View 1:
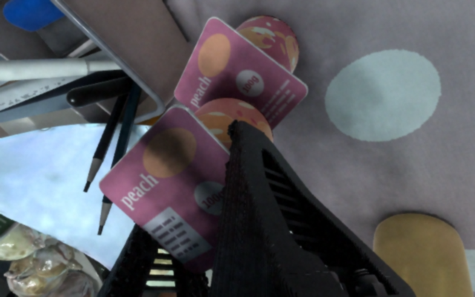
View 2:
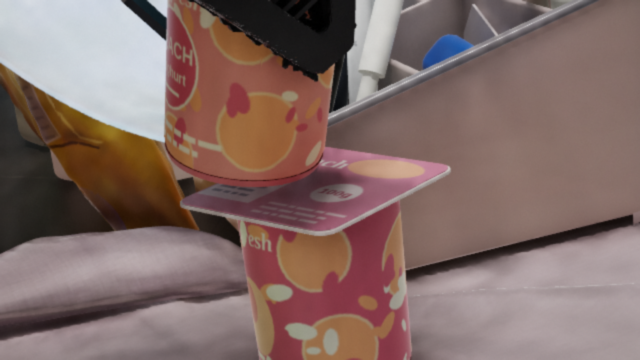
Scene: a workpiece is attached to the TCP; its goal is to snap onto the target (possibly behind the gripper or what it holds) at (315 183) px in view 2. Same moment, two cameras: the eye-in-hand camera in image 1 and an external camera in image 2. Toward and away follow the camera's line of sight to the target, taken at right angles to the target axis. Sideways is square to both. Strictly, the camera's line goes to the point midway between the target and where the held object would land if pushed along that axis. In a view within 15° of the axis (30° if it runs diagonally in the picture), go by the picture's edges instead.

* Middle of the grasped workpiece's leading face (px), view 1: (233, 135)
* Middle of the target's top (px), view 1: (233, 93)
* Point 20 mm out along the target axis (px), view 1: (219, 112)
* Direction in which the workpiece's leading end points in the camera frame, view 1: [0.27, -0.47, 0.84]
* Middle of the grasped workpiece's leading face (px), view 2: (243, 153)
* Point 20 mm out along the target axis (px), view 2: (308, 121)
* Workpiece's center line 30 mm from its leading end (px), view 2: (250, 61)
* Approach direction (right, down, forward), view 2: [0.11, 0.94, 0.31]
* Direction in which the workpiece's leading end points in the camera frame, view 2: [-0.09, 0.90, 0.43]
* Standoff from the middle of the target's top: 12.3 mm
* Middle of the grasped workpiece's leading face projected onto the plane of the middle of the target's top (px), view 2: (249, 190)
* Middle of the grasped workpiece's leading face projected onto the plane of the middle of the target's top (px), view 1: (240, 123)

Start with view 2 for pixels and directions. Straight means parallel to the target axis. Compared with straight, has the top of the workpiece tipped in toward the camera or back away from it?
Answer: It has tipped 8 degrees in toward the camera.

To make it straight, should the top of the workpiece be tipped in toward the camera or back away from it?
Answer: It should be tipped 8 degrees back away from the camera.

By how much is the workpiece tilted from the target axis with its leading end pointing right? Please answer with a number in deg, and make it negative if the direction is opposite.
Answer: -11

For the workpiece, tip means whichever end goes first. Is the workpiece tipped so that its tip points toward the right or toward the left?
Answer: Its tip points toward the left.

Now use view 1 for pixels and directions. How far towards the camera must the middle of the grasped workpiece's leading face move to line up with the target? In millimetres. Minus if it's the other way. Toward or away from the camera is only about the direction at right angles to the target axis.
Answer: +16.0
